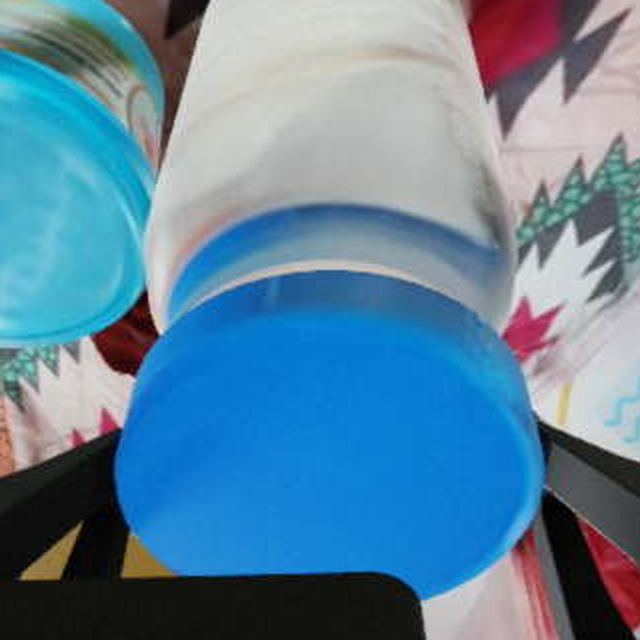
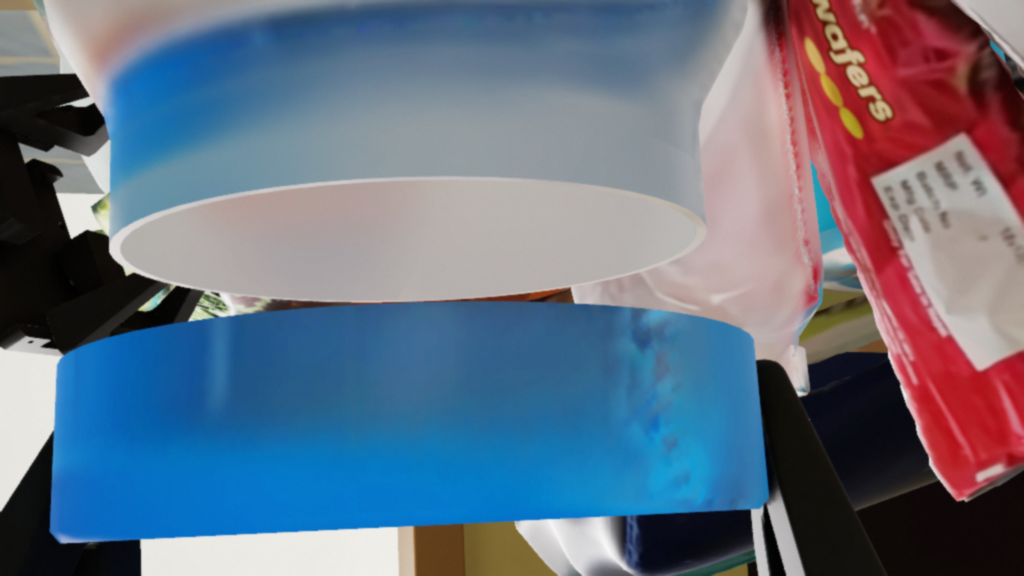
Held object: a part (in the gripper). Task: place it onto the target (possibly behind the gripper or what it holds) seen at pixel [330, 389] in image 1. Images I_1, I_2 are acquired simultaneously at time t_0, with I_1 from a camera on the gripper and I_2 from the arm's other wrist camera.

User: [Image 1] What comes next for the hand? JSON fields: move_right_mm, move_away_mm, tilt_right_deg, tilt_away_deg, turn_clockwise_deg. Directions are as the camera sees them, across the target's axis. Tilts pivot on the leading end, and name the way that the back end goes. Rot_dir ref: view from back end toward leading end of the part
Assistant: {"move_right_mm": -0.5, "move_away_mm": 5.6, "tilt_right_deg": 0, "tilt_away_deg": 2, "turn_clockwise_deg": 0}
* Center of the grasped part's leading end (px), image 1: (332, 426)
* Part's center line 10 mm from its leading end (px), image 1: (332, 465)
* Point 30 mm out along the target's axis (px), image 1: (328, 507)
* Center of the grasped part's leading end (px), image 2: (416, 369)
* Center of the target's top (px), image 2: (415, 255)
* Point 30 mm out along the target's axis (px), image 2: (424, 499)
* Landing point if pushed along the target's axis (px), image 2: (412, 246)
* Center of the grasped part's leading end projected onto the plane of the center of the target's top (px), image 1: (333, 371)
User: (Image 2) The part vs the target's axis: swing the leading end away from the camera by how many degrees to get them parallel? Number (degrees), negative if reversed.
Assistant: -2.5
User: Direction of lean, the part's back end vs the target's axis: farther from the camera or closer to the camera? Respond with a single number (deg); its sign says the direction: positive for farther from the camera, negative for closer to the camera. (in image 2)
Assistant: -2.5
